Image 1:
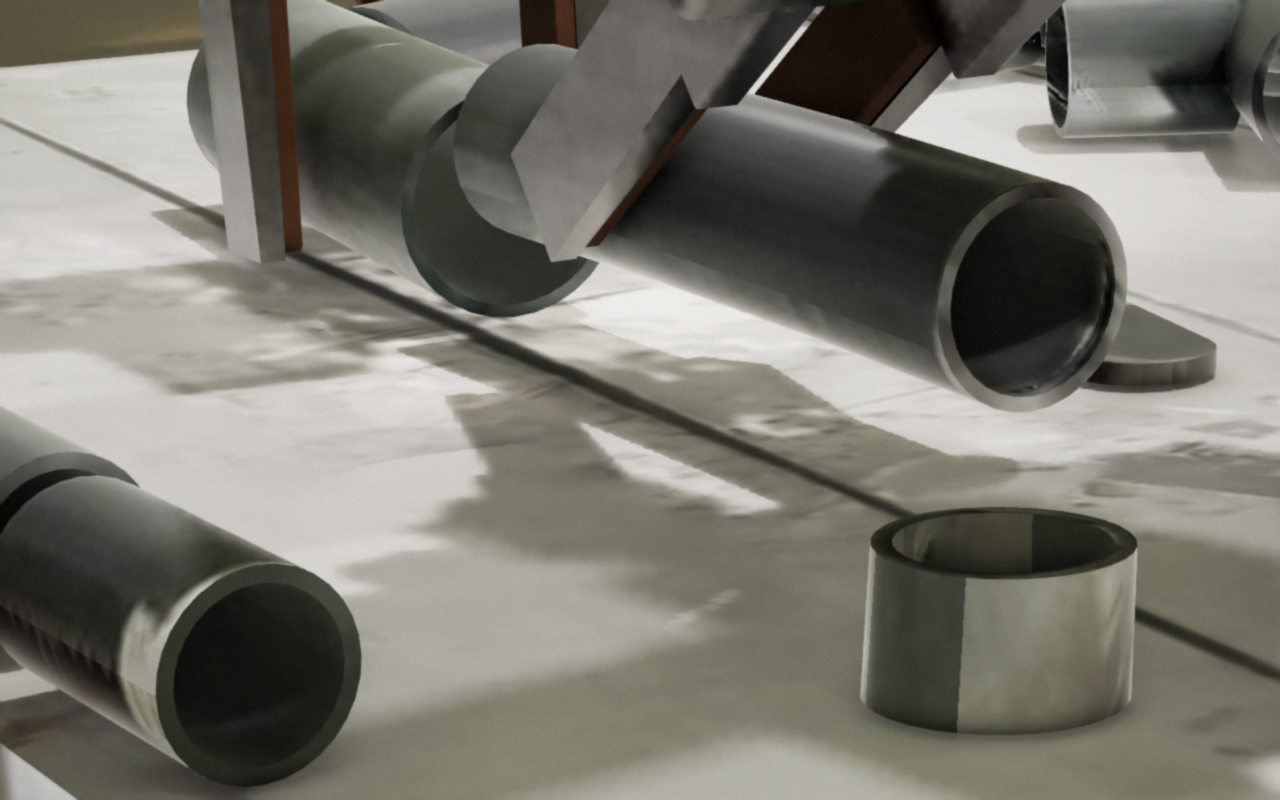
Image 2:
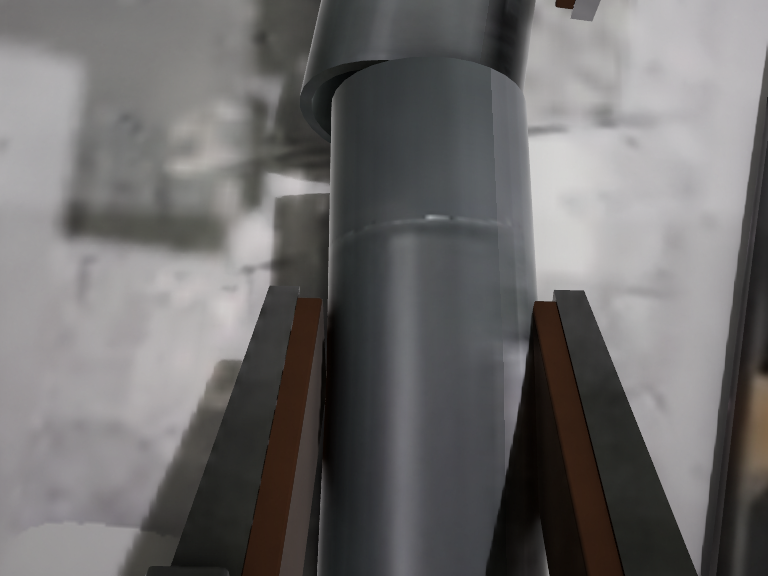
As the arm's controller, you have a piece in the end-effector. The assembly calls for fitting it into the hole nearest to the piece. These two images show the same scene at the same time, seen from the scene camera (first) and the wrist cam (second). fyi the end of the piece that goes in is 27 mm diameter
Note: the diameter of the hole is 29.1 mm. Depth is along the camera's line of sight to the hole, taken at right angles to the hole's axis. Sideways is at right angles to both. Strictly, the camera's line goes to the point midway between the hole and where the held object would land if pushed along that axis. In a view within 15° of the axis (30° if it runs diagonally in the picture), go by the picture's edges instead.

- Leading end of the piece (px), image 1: (539, 140)
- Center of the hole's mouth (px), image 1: (511, 201)
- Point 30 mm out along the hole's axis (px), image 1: (592, 244)
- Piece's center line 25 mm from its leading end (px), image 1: (630, 169)
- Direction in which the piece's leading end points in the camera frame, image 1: [-0.51, -0.21, 0.83]
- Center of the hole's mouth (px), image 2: (408, 120)
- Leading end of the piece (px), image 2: (428, 110)
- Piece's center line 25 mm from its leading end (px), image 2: (426, 281)
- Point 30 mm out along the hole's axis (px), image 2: (374, 310)
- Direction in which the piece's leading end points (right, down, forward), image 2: [0.03, -0.95, 0.31]
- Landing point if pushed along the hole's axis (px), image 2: (431, 92)
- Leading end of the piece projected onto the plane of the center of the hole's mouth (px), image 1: (531, 136)

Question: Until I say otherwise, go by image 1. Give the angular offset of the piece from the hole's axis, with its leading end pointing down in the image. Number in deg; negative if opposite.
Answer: 4

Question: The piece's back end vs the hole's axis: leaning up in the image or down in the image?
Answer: Up

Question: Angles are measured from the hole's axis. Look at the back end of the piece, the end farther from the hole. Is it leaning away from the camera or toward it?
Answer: Away

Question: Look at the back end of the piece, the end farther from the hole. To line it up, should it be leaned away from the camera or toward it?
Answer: Toward it

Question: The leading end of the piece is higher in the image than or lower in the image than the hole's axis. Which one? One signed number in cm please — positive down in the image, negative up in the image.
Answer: -0.93

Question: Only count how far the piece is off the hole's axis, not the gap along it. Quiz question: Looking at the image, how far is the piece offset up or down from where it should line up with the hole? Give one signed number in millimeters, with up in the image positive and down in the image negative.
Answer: +9.3 mm

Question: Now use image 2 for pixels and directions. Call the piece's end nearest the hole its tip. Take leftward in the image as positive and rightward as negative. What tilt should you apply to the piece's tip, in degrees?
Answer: -8°

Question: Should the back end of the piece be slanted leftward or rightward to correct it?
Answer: It should be slanted leftward.
